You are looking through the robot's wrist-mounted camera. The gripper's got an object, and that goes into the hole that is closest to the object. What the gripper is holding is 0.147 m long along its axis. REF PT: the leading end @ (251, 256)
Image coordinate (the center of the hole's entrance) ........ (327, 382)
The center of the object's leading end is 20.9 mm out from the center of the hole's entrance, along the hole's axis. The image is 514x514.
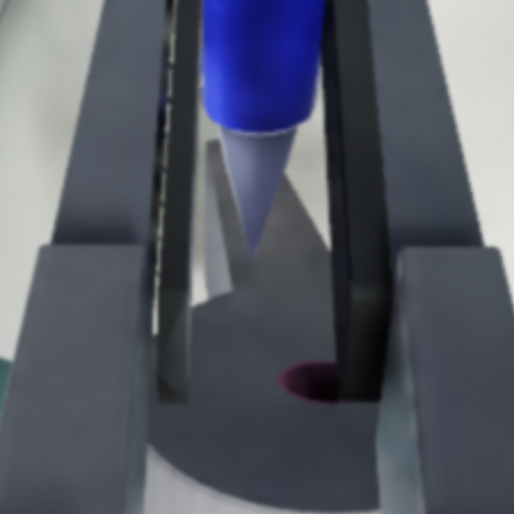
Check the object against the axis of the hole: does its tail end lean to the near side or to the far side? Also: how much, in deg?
27.1 degrees to the near side

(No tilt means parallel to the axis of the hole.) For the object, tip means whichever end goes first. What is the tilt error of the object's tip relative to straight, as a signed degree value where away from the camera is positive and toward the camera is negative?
+27.1°

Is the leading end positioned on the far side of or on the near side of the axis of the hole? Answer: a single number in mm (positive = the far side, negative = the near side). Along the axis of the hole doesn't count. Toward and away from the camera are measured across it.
-7

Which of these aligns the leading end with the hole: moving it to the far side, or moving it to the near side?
Far side

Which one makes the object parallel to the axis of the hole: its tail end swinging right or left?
Left

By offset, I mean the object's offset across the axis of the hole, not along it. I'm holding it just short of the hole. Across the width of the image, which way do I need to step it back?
To the right.

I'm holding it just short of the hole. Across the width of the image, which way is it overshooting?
To the left.

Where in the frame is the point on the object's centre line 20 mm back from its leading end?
(257, 145)

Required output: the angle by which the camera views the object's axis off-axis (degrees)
32.7

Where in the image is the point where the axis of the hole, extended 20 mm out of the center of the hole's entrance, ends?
(334, 231)

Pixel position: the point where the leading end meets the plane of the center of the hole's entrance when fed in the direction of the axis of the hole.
(247, 419)
